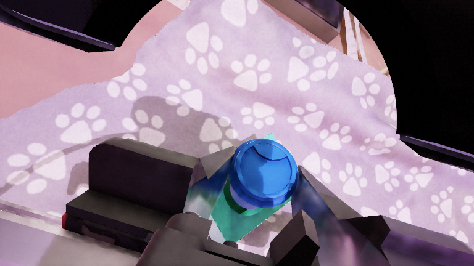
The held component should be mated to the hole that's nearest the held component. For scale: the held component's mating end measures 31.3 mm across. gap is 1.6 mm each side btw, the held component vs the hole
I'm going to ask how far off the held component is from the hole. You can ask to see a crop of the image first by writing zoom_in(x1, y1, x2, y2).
zoom_in(210, 130, 330, 250)
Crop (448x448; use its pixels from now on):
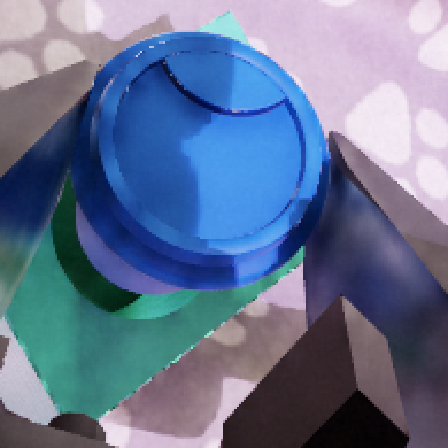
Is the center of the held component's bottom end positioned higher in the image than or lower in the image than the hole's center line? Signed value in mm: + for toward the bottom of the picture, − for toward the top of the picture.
0.1
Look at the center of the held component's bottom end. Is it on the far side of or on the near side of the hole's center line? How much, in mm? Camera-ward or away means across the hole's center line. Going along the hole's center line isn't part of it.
0.1 mm to the near side
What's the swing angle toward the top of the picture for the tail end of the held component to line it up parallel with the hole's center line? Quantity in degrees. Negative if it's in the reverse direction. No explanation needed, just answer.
-12.0
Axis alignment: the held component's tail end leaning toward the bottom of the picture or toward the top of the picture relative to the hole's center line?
up
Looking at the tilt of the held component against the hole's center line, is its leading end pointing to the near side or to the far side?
far side
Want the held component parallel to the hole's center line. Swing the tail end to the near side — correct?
no
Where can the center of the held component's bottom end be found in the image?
(149, 220)
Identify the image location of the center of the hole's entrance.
(140, 221)
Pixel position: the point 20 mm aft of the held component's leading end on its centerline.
(172, 189)
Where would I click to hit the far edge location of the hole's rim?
(222, 206)
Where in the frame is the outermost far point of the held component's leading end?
(218, 205)
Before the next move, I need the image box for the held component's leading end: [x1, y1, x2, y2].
[74, 148, 221, 296]
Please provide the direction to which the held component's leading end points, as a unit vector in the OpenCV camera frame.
[-0.15, 0.44, 0.88]
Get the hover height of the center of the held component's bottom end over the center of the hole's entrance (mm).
4.6
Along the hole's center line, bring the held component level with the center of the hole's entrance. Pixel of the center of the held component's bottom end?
(139, 221)
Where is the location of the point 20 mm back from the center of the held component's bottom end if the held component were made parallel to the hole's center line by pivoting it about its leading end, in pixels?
(195, 211)
